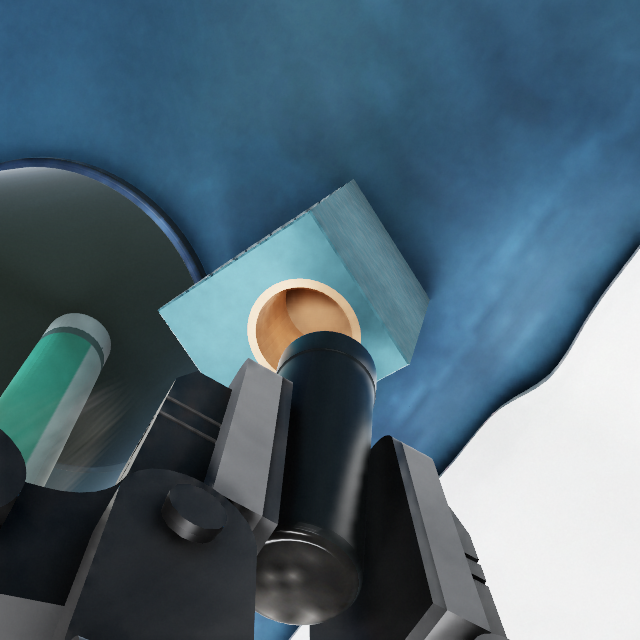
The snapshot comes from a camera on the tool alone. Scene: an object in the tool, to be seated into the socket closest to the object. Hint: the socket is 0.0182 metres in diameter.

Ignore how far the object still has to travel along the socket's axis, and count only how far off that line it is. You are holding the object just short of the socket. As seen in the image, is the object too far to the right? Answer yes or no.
Yes
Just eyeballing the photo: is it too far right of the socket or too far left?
It's too far right.
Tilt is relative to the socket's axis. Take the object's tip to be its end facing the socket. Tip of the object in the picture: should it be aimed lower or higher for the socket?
lower
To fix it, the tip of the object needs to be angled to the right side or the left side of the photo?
It needs to be angled to the right side.
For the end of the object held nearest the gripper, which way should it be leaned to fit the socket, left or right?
left
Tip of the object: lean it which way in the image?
Right
